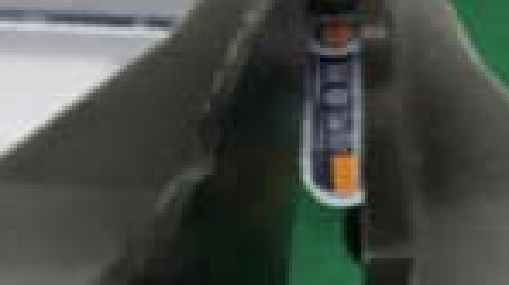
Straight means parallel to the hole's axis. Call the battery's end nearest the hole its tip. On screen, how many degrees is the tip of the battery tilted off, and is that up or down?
26°, down
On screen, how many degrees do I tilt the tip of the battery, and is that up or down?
26°, up
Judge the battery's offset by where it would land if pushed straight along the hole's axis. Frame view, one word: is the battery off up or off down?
up
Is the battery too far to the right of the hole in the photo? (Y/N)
N
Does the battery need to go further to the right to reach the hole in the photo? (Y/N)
Y
